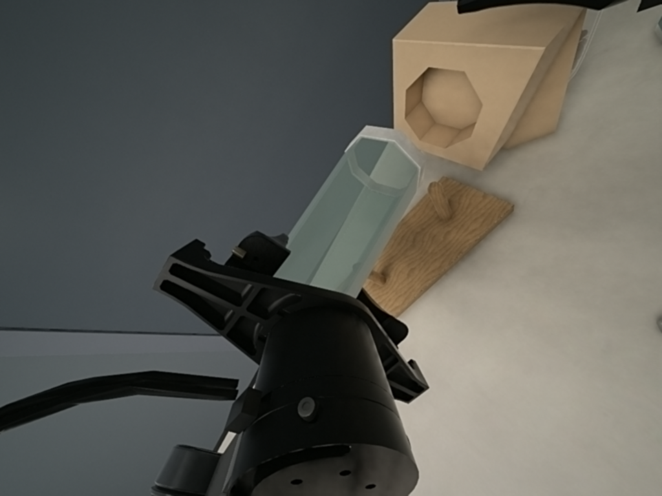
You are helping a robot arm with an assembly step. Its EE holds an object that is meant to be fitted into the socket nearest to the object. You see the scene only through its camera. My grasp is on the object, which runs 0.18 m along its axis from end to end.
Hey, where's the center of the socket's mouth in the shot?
(437, 113)

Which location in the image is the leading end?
(385, 162)

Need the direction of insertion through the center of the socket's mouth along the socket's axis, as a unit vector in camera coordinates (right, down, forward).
[0.66, -0.74, 0.10]

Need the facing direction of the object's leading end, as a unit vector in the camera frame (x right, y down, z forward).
[0.52, -0.83, 0.18]

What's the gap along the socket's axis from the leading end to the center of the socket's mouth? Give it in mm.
80.6 mm

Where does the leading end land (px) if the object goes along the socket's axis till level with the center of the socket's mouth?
(433, 109)

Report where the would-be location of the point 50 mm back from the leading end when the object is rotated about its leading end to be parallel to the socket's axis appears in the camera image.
(354, 197)

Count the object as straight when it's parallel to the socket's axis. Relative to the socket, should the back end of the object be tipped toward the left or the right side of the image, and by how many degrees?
Toward the left side, 9.0 degrees

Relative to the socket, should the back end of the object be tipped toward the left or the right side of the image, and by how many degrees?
Toward the left side, 9.0 degrees

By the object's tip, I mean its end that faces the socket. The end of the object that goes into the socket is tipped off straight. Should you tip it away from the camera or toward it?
toward
